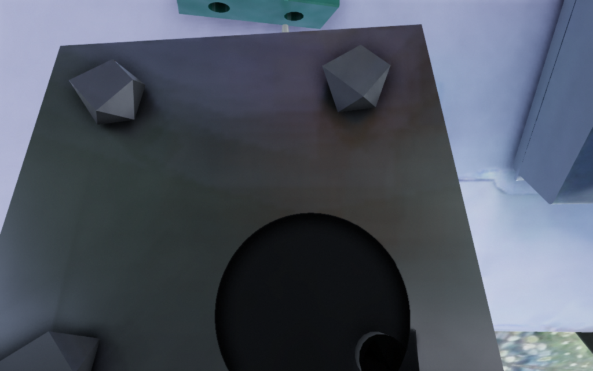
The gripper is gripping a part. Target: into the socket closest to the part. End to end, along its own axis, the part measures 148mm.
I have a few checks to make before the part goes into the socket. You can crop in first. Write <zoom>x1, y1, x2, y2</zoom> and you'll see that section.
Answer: <zoom>230, 0, 330, 100</zoom>
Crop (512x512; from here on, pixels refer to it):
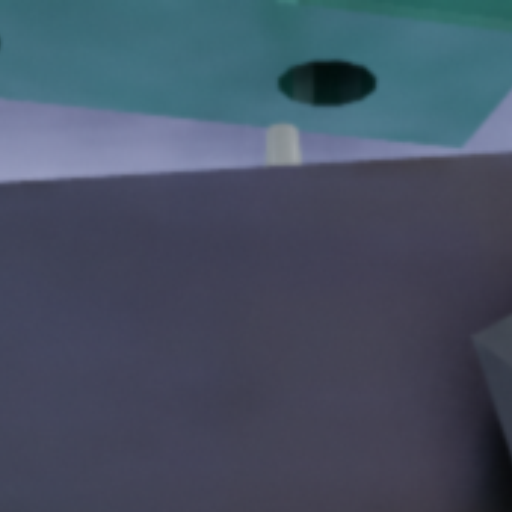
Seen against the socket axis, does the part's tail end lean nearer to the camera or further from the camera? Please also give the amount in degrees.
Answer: nearer, 6 degrees
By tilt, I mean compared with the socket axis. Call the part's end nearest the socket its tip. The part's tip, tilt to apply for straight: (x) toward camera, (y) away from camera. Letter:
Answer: x
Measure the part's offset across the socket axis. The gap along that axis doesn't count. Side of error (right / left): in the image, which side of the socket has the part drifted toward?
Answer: Left
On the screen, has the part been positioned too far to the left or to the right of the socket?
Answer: It has been positioned too far to the left.
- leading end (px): [282, 131]
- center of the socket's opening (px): [327, 83]
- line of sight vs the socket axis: 66 degrees
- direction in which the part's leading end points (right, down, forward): [-0.04, -1.00, 0.02]
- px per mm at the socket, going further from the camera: 7.1
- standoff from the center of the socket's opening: 3 mm
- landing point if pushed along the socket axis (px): [281, 84]
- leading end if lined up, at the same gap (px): [328, 131]
